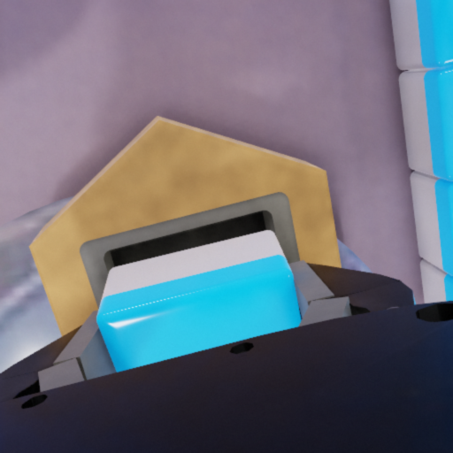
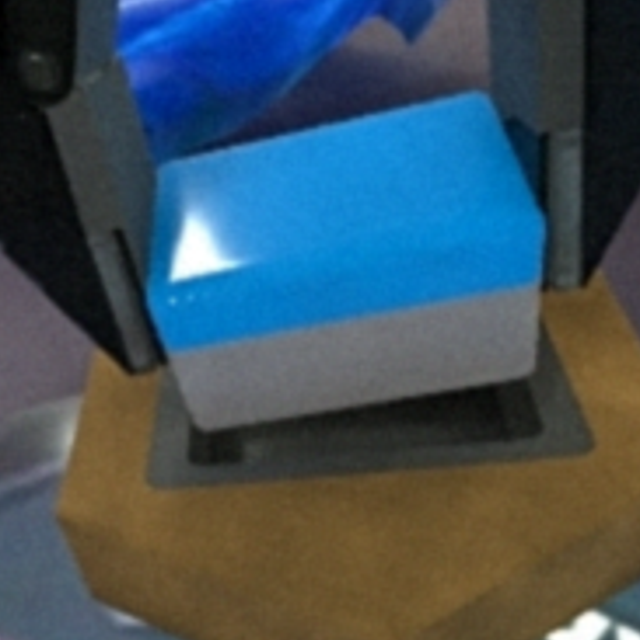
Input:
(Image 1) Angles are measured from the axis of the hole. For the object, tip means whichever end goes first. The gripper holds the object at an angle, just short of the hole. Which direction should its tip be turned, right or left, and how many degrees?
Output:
Left, 5 degrees
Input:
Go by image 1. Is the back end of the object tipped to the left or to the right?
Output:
left
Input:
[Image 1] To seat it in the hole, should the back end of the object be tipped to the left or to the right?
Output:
right
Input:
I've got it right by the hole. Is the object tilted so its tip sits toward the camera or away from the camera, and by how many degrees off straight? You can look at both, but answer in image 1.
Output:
Tip toward the camera, 6°
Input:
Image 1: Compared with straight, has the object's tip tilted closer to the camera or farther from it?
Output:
Closer to the camera.
